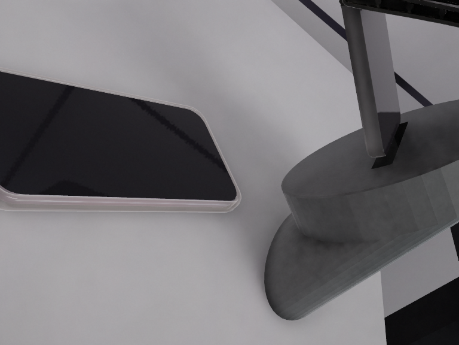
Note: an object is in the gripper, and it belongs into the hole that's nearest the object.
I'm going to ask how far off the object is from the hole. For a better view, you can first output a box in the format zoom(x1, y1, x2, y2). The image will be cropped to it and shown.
zoom(239, 10, 459, 230)
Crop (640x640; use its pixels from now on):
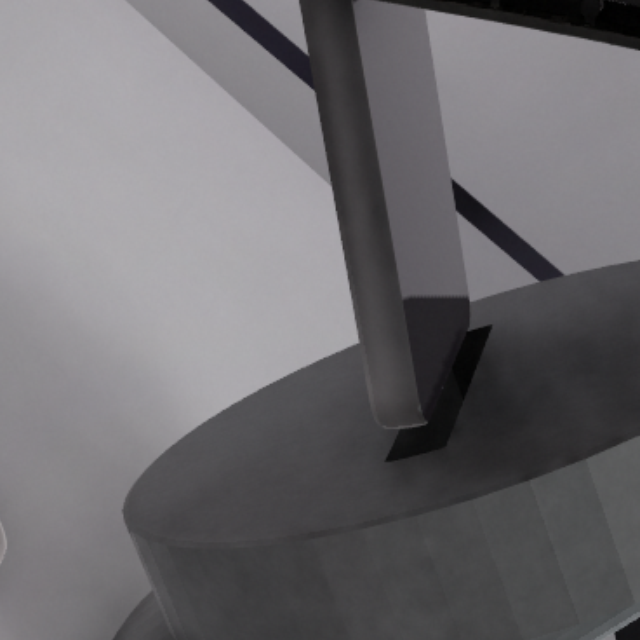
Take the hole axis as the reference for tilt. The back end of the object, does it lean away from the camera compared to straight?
No
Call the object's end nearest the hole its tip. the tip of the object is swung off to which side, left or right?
left
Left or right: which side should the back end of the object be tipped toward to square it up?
Left
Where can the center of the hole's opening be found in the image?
[443, 386]
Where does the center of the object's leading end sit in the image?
[429, 375]
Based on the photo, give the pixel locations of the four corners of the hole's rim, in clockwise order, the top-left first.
[442, 338], [493, 323], [445, 447], [383, 464]
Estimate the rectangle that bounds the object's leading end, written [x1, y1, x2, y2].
[377, 324, 471, 437]
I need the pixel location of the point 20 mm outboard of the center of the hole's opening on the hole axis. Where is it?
[409, 292]
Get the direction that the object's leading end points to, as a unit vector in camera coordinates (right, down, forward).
[0.24, 0.93, 0.28]
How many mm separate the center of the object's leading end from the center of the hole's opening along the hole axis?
3.0 mm
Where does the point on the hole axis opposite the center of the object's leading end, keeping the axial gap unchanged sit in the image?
[438, 372]
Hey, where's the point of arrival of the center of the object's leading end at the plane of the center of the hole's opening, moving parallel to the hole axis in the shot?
[434, 389]
